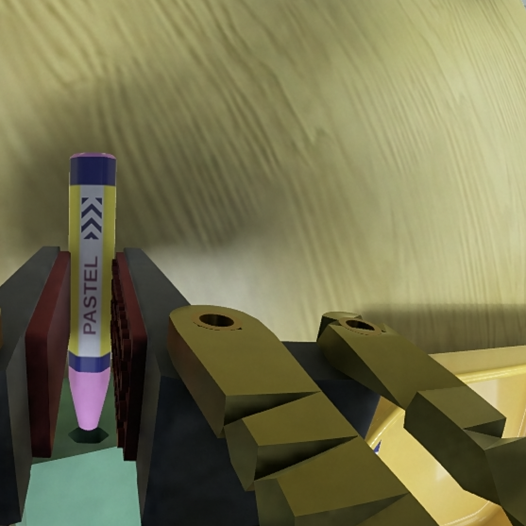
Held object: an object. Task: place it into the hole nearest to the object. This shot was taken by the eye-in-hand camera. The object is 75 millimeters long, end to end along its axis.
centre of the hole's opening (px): (88, 434)
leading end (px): (88, 427)
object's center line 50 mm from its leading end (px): (91, 252)
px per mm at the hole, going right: 3.3
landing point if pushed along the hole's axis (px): (88, 439)
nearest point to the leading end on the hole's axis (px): (88, 422)
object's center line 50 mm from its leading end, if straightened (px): (88, 251)
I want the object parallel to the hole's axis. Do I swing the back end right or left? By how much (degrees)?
left, 1°
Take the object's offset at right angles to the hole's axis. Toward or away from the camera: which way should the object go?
Away from the camera
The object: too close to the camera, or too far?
Too close
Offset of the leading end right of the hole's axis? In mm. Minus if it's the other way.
-0.1
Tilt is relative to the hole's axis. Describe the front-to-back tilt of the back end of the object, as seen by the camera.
Leaning toward the camera
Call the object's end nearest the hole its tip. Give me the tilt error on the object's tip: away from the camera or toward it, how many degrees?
Away from the camera, 4°
